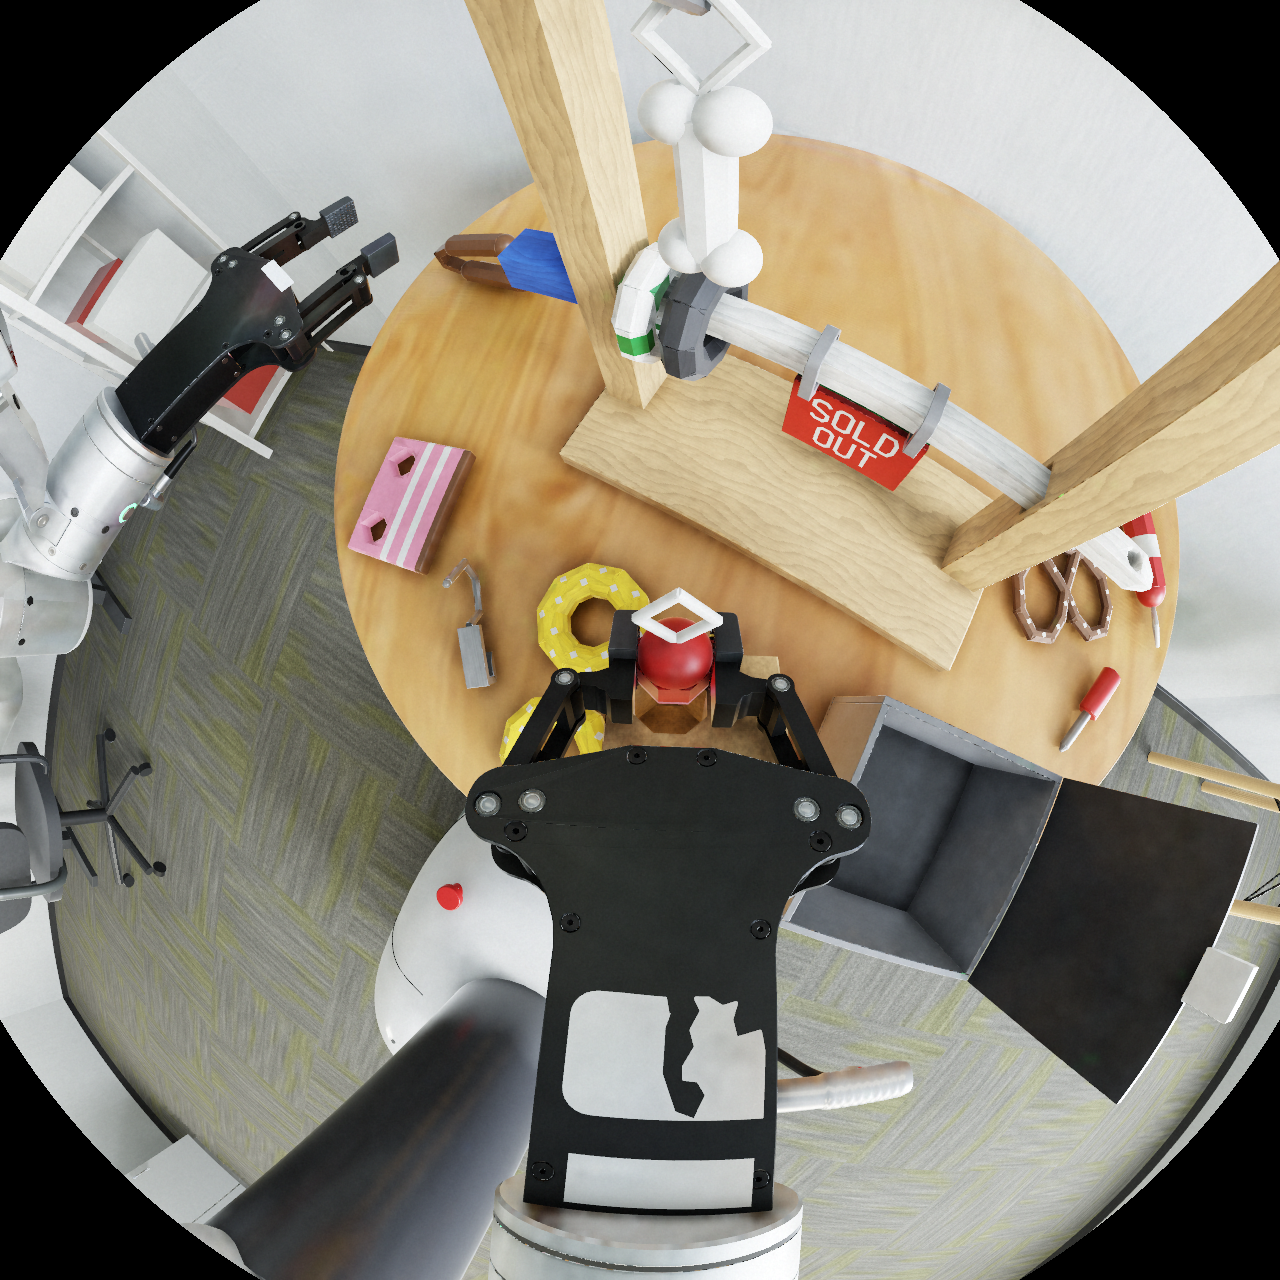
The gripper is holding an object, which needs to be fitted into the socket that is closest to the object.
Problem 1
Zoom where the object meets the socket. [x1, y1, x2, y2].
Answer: [510, 490, 820, 800]
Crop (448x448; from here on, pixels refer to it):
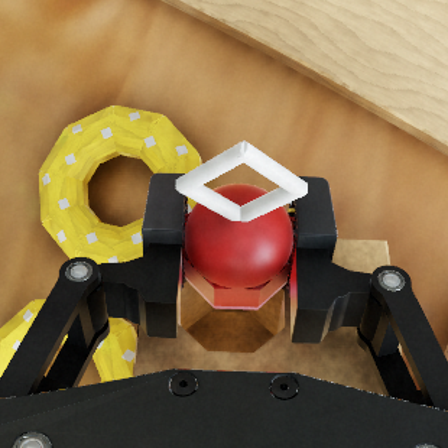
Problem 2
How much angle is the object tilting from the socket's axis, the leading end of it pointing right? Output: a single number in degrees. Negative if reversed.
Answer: 0
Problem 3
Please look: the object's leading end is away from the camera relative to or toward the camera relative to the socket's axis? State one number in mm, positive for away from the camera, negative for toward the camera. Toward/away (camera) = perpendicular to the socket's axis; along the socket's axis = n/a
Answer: 8.3
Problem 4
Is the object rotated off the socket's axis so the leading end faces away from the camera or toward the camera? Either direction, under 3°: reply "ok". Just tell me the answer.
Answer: Away
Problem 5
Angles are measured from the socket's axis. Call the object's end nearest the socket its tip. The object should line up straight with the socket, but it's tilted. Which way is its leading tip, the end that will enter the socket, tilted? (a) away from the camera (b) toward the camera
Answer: a
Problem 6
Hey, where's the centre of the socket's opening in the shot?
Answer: x=231, y=306
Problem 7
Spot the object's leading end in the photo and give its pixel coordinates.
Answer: x=237, y=261
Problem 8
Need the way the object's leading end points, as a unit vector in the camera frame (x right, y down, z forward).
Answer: [0.04, 0.43, 0.90]
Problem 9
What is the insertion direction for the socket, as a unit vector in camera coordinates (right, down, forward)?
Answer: [0.00, 0.66, 0.75]
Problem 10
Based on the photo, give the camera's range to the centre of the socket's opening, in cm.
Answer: 16.1 cm
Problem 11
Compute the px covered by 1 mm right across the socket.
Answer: 4.6
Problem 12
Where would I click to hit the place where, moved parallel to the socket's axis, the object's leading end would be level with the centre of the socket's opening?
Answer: x=236, y=275
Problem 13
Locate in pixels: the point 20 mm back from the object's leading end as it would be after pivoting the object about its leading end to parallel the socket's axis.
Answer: x=241, y=199
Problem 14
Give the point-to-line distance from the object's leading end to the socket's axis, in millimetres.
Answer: 8.3
